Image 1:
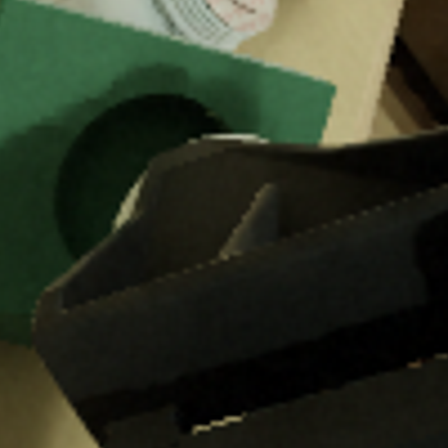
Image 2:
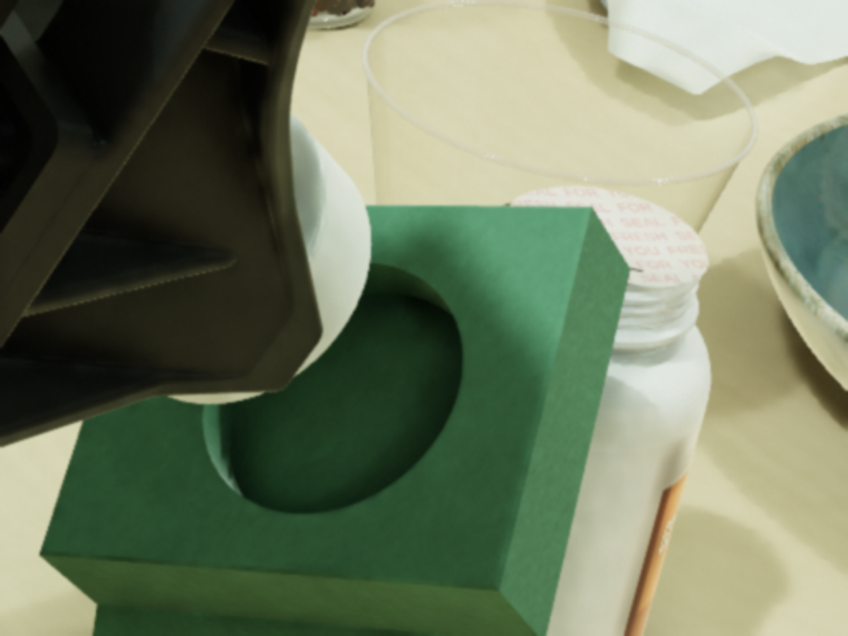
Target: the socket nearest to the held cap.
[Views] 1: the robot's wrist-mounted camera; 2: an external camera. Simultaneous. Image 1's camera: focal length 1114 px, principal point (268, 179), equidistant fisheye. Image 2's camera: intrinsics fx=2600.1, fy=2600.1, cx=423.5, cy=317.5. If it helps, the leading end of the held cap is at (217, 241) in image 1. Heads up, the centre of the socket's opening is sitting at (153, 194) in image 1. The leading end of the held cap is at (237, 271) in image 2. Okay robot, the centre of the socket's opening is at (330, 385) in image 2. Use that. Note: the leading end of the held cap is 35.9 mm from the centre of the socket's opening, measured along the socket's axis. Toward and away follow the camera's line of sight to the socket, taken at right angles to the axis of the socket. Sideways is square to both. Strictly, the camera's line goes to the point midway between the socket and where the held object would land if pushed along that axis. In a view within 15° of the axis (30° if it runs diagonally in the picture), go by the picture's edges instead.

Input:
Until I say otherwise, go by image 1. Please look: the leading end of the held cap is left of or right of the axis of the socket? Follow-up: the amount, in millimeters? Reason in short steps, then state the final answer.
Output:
Leading end at (217, 241), socket at (153, 194)
Gap along the axis ≈ 35.9 mm
Pushed straight in, it lands at (155, 191)
Its miss has a component of 1.6 px right
Scale that way ≈ 4.22 px/mm
Offset = 1.6 / 4.22 = 0.4 mm
=> right, 0.4 mm
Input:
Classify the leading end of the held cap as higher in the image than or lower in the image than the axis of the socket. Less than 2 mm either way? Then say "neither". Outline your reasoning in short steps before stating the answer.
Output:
Leading end at (217, 241), socket at (153, 194)
Gap along the axis ≈ 35.9 mm
Pushed straight in, it lands at (155, 191)
Its miss has a component of 2.7 px up in the image
Scale that way ≈ 4.25 px/mm
Offset = 2.7 / 4.25 = 0.6 mm
=> neither
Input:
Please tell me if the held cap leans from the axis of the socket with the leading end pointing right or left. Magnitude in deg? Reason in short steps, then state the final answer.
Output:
Leading end at (217, 241)
10 mm back along its center line: (237, 261)
If it were straight, that would be at (237, 257)
The difference has a component of 0.2 px left
At about 4.91 px/mm, that's 0.2 / 4.91 = 0.0 mm
Its back end leans asin(0.0 / 10) = 0° that way
=> 0°
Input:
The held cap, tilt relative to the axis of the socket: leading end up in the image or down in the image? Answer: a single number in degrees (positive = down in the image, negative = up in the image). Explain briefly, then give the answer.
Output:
Leading end at (217, 241)
10 mm back along its center line: (237, 261)
If it were straight, that would be at (237, 257)
The difference has a component of 3.8 px down in the image
At about 4.95 px/mm, that's 3.8 / 4.95 = 0.8 mm
Its back end leans asin(0.8 / 10) = 5° that way, so its leading end points up in the image
=> -5
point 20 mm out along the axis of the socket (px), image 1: (186, 220)
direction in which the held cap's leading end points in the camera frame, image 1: [-0.42, -0.33, 0.84]
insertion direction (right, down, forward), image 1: [-0.43, -0.26, 0.86]
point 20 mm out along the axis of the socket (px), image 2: (279, 325)
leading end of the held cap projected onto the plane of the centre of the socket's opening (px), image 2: (332, 381)
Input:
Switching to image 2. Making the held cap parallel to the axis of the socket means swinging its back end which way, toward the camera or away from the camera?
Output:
away
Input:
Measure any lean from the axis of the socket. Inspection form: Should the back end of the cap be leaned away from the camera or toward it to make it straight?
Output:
The back end should be leaned 4° away from the camera.
